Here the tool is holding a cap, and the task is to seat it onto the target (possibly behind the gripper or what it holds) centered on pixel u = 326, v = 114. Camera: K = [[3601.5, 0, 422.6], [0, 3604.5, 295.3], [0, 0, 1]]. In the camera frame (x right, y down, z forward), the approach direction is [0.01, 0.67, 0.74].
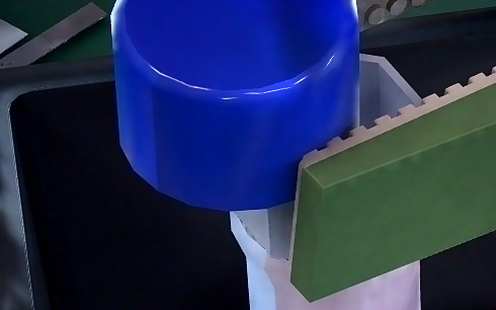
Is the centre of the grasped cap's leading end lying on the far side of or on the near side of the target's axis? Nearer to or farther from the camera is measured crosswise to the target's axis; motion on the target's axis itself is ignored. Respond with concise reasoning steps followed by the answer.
Leading end at (238, 123), target at (326, 114)
Gap along the axis ≈ 7.8 mm
Pushed straight on, it lands at (241, 161)
Its miss has a component of 42.5 px to the near side
Scale that way ≈ 4.93 px/mm
Offset = 42.5 / 4.93 = 8.6 mm
Answer: near side
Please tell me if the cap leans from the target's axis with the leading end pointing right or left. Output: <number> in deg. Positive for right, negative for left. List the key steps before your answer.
Leading end at (238, 123)
20 mm back along its center line: (234, 21)
If it were straight, that would be at (231, 21)
The difference has a component of 3.6 px right
At about 7.25 px/mm, that's 3.6 / 7.25 = 0.5 mm
Its upper end leans asin(0.5 / 20) = 1° that way, so its leading end points left
Answer: -1
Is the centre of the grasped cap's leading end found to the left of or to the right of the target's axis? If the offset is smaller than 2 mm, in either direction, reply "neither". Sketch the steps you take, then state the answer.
Leading end at (238, 123), target at (326, 114)
Gap along the axis ≈ 7.8 mm
Pushed straight on, it lands at (241, 161)
Its miss has a component of 87.2 px left
Scale that way ≈ 6.92 px/mm
Offset = 87.2 / 6.92 = 12.6 mm
Answer: left
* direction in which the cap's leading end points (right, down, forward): [-0.01, 0.67, 0.74]
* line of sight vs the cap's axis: 45 degrees
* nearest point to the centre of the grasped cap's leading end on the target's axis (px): (324, 76)
